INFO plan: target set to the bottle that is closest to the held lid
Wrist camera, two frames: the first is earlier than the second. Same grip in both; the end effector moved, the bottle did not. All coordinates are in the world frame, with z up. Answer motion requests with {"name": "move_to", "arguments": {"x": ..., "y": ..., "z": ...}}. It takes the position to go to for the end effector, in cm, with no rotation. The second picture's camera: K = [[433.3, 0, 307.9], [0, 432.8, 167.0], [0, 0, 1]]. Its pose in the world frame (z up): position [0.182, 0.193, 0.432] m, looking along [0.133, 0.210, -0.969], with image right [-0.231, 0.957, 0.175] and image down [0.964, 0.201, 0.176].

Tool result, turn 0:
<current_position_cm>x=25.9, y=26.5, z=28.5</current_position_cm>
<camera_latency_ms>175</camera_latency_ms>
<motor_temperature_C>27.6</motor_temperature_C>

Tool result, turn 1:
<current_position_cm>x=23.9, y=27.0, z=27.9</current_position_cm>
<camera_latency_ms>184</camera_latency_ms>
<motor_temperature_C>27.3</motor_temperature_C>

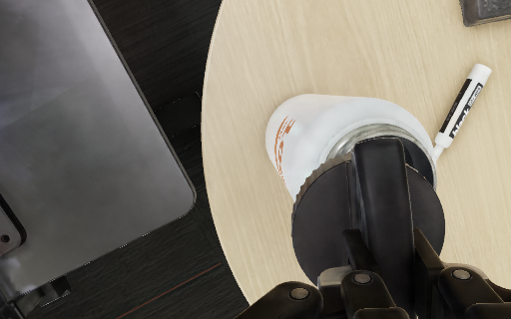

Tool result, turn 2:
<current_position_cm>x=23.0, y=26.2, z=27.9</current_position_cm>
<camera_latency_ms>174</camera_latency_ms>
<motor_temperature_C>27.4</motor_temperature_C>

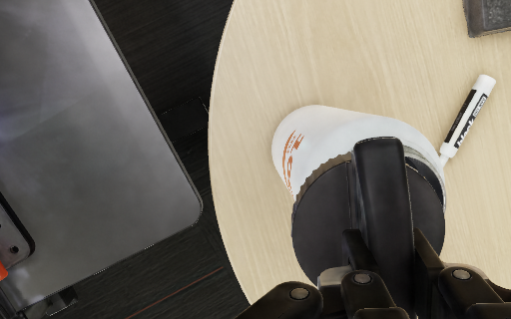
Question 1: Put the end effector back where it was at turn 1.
{"name": "move_to", "arguments": {"x": 23.9, "y": 27.0, "z": 27.9}}

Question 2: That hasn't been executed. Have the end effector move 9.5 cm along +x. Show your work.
Now at x=23.0, y=26.2, z=27.9
Move by x=9.5, y=0.0, z=0.0
x: 23.0 + 9.5 = 32.5
y: 26.2 + 0.0 = 26.2
z: 27.9 + 0.0 = 27.9
So: {"name": "move_to", "arguments": {"x": 32.5, "y": 26.2, "z": 27.9}}

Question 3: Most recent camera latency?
174 ms

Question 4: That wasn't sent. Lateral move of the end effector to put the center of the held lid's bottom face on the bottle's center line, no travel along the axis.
{"name": "move_to", "arguments": {"x": 22.4, "y": 28.5, "z": 27.9}}
